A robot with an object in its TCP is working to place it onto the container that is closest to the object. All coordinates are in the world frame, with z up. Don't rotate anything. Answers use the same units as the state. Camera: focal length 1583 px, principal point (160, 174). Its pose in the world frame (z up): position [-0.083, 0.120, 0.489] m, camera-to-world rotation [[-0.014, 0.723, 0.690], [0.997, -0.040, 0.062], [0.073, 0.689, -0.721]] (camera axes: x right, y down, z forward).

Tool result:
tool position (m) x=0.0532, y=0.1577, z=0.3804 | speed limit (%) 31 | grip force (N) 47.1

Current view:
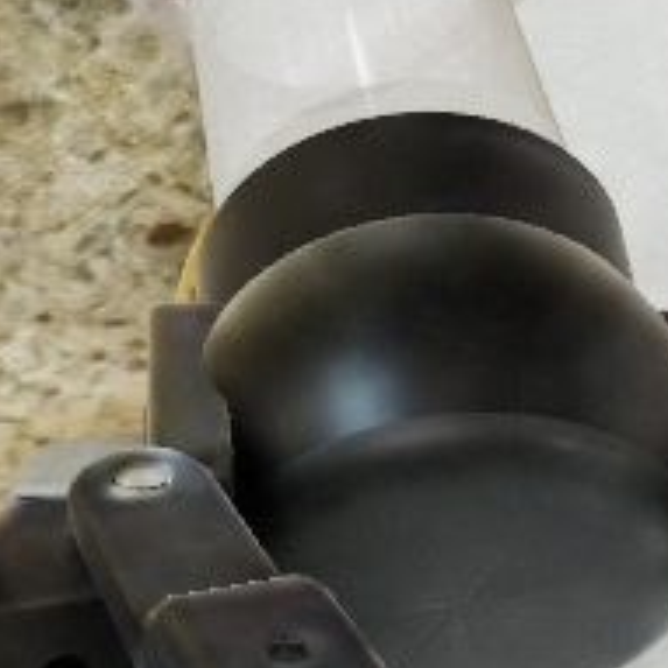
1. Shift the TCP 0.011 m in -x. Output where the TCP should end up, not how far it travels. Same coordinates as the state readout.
x=0.0422, y=0.1577, z=0.3804

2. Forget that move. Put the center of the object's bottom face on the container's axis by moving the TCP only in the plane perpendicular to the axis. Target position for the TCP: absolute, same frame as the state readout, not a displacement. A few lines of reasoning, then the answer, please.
Now at x=0.0532, y=0.1577, z=0.3804
Move by x=0.0002, y=0.0005, z=0.0000
x: 0.0532 + 0.0002 = 0.0534
y: 0.1577 + 0.0005 = 0.1582
z: 0.3804 + 0.0000 = 0.3804
So: x=0.0534, y=0.1582, z=0.3804
